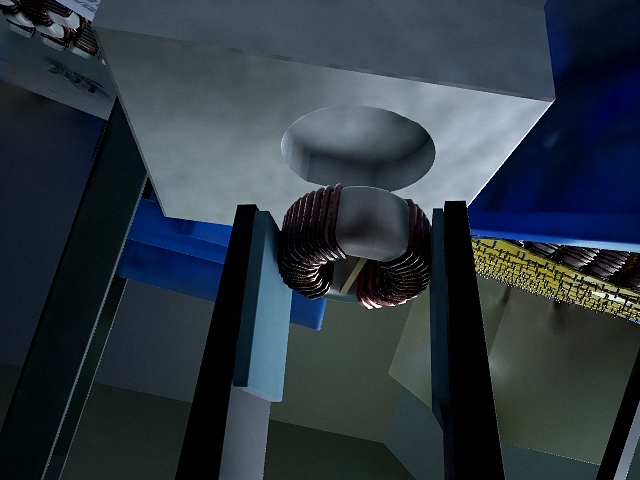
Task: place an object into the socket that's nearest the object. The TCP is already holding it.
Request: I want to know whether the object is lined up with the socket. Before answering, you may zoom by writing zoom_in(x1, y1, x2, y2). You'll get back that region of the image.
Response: zoom_in(230, 30, 550, 350)
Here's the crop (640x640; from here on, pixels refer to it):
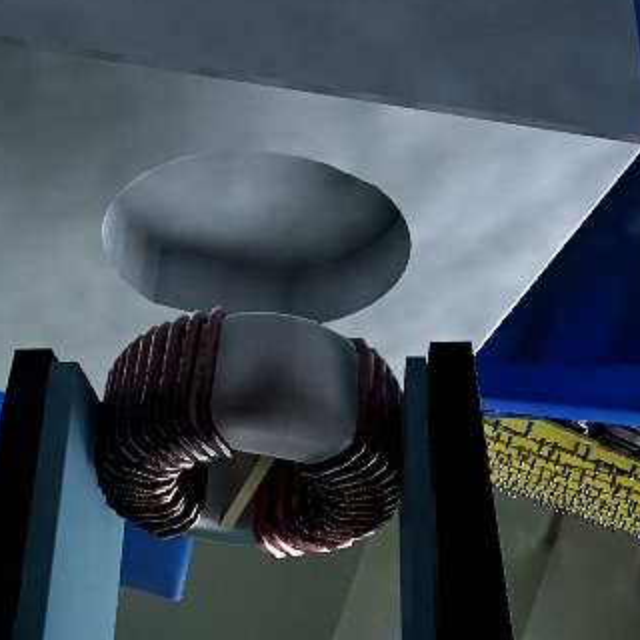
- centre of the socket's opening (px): x=254, y=251
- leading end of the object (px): x=253, y=383
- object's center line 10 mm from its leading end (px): x=249, y=452
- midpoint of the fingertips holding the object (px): x=248, y=410
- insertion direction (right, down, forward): [0.10, -0.90, 0.42]
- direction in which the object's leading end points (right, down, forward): [0.09, -0.85, 0.52]
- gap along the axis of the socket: 20.2 mm
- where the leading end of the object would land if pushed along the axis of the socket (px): x=263, y=250

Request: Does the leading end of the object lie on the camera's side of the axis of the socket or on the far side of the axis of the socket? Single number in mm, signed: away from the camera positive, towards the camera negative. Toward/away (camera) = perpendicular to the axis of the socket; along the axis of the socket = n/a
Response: -0.4

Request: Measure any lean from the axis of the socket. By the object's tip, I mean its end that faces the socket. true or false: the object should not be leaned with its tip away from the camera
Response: true

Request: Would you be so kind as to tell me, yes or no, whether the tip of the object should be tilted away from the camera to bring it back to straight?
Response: No

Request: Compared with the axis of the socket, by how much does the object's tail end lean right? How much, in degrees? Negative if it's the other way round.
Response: 0.4
